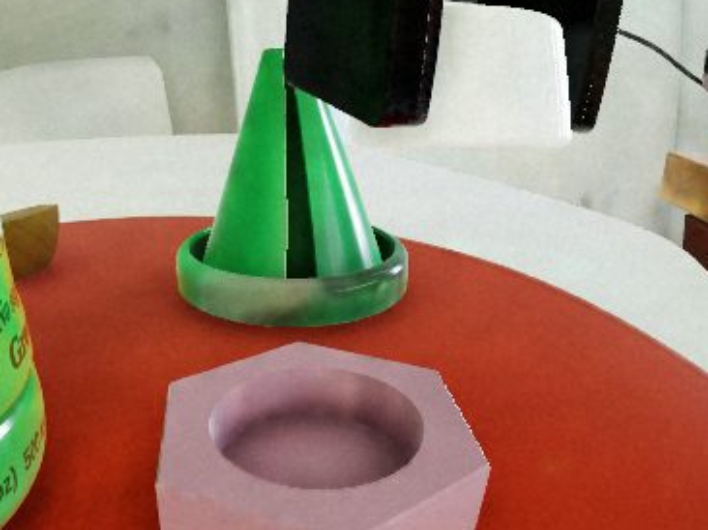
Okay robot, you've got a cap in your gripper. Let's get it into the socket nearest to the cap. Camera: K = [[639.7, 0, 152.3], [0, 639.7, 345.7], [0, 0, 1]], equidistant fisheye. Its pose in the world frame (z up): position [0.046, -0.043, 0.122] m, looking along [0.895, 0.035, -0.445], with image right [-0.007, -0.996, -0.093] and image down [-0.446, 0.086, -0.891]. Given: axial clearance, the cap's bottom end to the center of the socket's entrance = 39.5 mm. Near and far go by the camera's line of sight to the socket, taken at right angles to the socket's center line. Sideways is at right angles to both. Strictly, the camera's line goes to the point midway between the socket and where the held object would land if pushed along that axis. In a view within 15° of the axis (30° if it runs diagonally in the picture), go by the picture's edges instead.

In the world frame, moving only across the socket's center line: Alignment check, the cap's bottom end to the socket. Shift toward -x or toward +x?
-x

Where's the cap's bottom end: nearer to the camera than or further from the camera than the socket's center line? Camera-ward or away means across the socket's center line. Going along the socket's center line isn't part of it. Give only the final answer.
Further

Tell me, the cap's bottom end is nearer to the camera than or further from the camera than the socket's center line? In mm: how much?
Further, 8 mm

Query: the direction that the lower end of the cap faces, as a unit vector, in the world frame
[-0.16, -0.01, -0.99]

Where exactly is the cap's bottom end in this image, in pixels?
(459, 144)

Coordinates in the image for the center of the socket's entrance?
(317, 420)

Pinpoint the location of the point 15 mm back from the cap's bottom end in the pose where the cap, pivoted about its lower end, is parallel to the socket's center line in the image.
(460, 32)

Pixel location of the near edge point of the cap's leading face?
(472, 147)

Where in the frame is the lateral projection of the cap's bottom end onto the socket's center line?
(320, 149)

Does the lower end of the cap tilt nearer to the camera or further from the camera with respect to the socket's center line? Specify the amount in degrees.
Nearer, 8°

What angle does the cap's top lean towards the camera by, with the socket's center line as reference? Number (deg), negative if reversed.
-8

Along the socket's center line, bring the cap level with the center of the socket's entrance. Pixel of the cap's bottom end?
(437, 401)

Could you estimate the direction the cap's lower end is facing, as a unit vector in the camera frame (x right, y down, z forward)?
[0.11, 0.95, 0.30]

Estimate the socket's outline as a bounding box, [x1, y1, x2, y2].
[209, 367, 424, 489]

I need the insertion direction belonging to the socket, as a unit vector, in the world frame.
[0.00, 0.00, -1.00]
